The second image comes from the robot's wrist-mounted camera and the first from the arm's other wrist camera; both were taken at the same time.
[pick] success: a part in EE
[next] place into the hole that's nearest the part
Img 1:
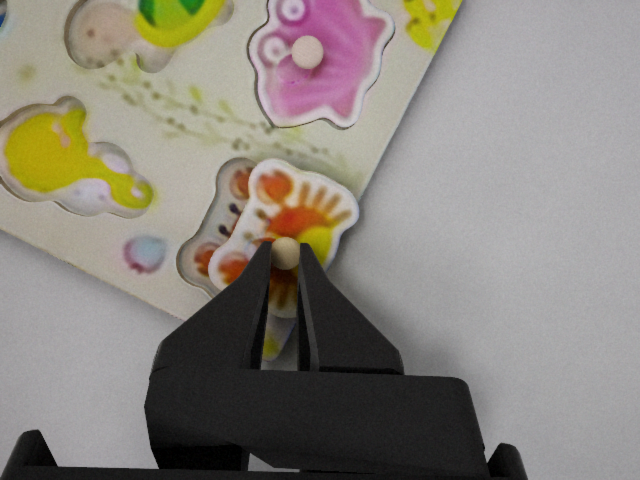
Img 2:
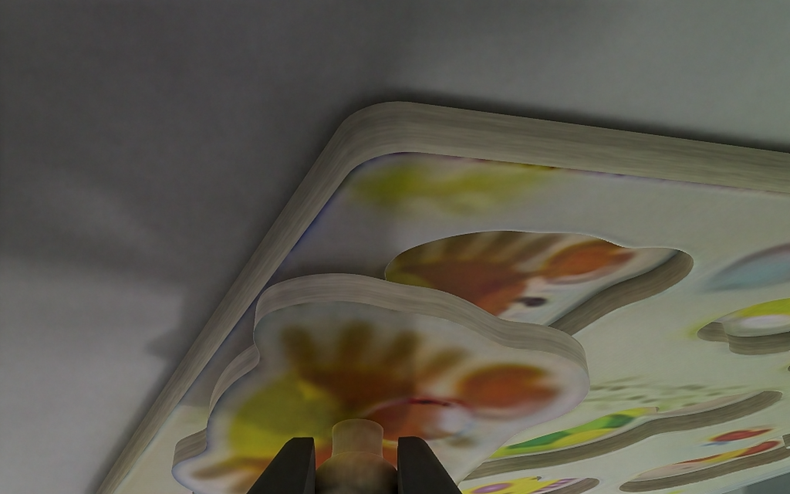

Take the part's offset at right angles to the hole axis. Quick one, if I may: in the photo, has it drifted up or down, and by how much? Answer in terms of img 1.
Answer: Down, 0.6 mm

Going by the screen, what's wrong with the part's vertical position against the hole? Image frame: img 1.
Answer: It's low

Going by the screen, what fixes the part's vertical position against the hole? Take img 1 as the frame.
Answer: Bring it higher

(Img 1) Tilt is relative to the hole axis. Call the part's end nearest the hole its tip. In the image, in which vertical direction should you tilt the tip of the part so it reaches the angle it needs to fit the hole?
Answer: Down

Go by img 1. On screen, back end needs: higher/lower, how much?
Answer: Higher, 14°

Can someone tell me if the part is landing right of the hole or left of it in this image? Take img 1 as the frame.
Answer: It's landing right of it.

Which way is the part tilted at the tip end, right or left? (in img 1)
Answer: Left
